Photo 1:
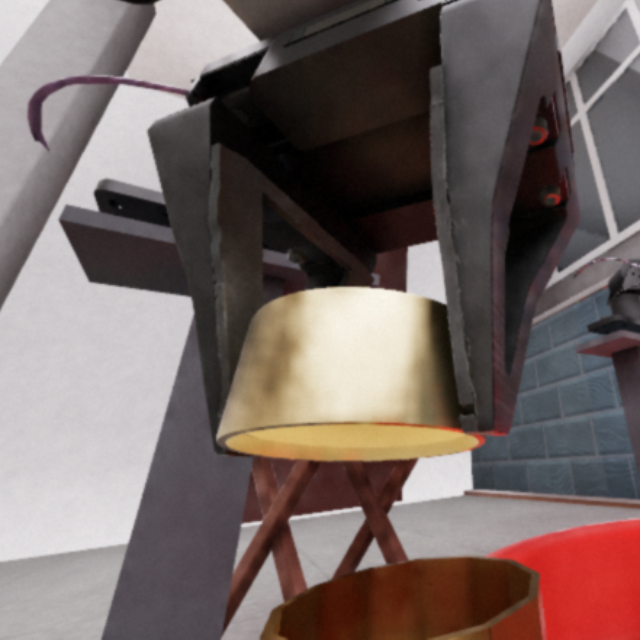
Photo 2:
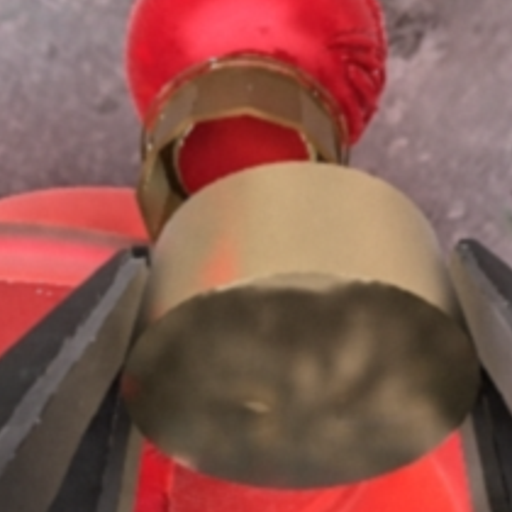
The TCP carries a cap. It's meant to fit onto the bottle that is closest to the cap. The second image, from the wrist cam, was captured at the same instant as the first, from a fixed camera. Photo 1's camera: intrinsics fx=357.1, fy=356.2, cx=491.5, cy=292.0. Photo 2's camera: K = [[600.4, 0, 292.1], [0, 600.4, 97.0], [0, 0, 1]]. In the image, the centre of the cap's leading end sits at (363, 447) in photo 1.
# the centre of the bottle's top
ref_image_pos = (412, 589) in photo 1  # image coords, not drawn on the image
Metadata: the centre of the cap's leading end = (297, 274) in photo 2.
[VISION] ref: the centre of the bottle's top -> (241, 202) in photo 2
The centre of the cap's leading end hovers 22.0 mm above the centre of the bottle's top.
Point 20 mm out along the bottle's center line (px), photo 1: (413, 454)
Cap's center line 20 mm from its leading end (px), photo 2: (301, 384)
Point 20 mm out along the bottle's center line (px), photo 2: (234, 269)
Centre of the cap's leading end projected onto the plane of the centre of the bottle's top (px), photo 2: (294, 199)
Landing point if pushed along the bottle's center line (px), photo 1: (354, 589)
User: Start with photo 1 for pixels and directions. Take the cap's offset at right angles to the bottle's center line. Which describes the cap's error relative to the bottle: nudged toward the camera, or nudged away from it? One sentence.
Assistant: It's nudged away from the camera.
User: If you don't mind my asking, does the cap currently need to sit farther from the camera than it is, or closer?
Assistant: closer
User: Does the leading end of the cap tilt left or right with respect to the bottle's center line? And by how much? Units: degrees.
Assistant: Left, 3°
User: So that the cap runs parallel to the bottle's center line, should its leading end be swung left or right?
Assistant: Right
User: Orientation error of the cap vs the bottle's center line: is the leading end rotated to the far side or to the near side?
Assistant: Near side
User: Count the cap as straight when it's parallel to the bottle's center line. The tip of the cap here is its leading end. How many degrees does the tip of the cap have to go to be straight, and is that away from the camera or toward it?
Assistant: 6°, away from the camera
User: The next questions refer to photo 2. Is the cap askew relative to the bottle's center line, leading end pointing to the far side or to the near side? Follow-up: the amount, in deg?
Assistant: Near side, 6°
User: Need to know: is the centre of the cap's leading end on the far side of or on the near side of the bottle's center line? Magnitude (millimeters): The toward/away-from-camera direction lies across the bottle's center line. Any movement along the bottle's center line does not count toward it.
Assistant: Near side, 1.0 mm
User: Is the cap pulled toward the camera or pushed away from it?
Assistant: pulled
